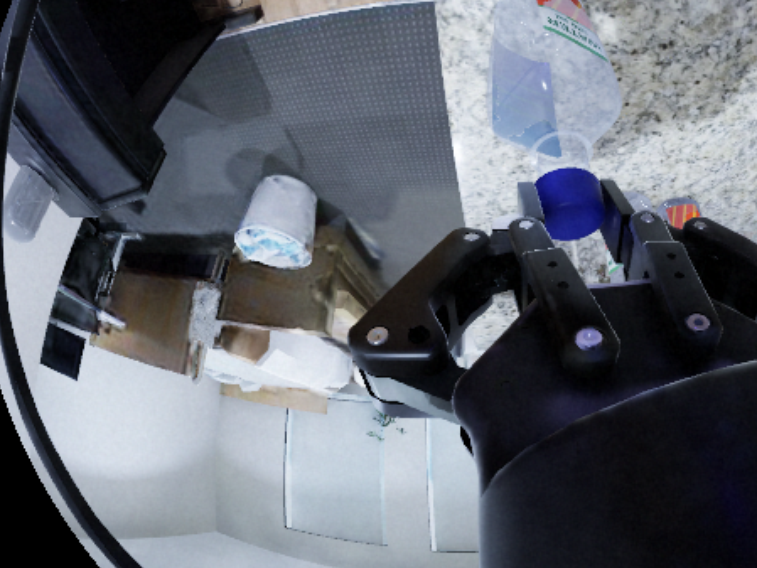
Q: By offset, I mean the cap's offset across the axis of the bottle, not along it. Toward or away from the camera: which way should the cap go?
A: Away from the camera
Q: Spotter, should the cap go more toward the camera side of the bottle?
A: No
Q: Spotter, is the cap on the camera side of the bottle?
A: Yes
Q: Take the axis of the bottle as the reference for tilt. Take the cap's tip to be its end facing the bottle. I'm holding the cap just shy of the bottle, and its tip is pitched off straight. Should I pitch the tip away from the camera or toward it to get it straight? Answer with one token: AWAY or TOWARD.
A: TOWARD
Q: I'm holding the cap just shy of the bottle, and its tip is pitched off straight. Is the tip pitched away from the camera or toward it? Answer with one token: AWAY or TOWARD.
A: AWAY
